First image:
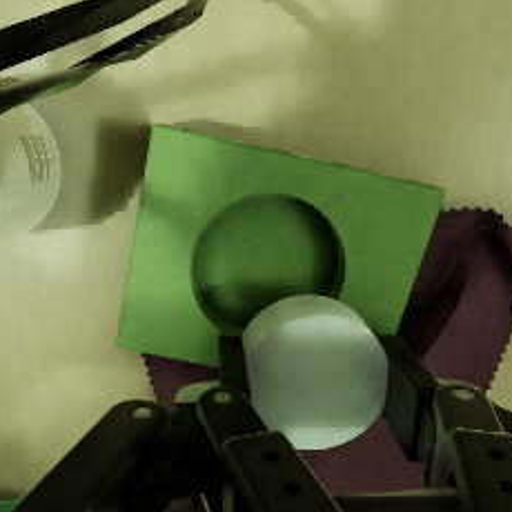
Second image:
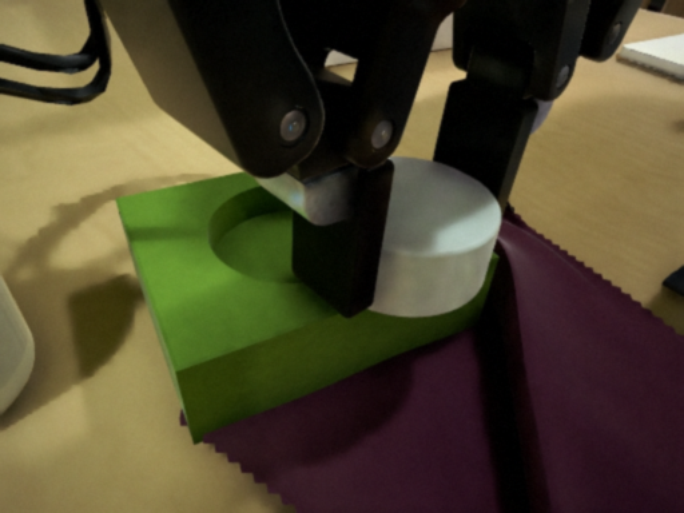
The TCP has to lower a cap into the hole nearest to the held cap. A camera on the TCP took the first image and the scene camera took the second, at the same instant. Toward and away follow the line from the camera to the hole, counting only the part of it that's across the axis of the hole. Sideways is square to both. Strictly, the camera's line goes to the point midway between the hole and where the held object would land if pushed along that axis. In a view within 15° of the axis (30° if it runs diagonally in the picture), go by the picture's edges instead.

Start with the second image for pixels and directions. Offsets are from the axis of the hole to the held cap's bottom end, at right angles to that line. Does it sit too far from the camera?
No.
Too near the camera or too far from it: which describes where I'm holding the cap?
Too near the camera.
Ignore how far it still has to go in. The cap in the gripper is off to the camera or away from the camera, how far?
To the camera, 12 mm.
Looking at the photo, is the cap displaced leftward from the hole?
No
